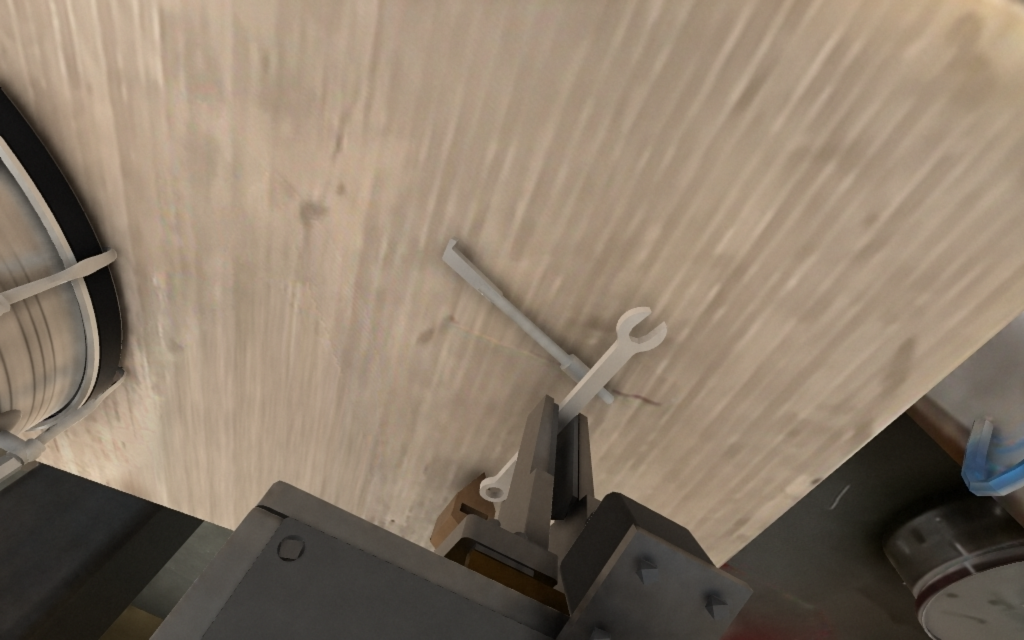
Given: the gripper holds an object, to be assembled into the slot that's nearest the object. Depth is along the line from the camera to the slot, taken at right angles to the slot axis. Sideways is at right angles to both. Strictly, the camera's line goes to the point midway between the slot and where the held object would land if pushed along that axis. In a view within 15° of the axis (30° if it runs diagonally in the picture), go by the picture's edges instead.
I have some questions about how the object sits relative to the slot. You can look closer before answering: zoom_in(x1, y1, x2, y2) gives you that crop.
zoom_in(440, 450, 540, 550)
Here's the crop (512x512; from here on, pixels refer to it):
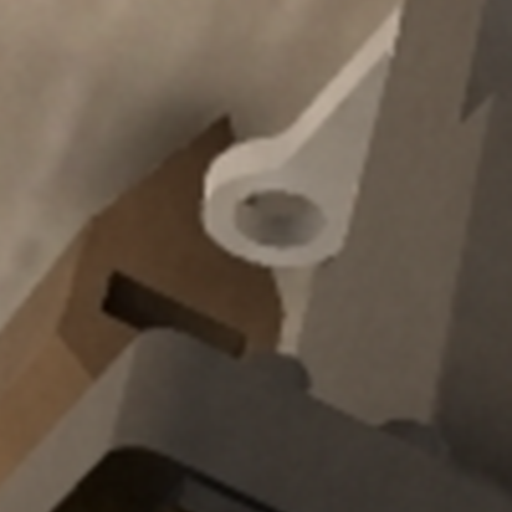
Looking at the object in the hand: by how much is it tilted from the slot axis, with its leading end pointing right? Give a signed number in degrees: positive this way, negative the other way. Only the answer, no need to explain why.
-0.6
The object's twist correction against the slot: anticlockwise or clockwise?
The twist correction is clockwise.
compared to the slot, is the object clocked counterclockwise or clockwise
counterclockwise
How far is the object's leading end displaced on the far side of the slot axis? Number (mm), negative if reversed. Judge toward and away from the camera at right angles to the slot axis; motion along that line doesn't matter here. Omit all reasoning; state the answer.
-2.9
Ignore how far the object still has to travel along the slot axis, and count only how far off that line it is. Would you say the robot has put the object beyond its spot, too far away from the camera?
No
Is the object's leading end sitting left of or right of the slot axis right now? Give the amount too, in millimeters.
left, 0.1 mm
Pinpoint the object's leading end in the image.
(245, 241)
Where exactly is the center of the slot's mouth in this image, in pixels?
(175, 323)
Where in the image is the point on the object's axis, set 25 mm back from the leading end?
(369, 104)
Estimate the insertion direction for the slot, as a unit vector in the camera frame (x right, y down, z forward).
[-0.48, 0.73, 0.48]
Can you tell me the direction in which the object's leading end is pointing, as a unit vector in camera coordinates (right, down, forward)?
[-0.49, 0.72, 0.49]
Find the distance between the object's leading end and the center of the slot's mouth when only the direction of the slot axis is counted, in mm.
19.6 mm
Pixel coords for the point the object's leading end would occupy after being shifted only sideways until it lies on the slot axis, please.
(261, 225)
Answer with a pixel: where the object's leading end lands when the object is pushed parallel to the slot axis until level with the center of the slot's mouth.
(158, 340)
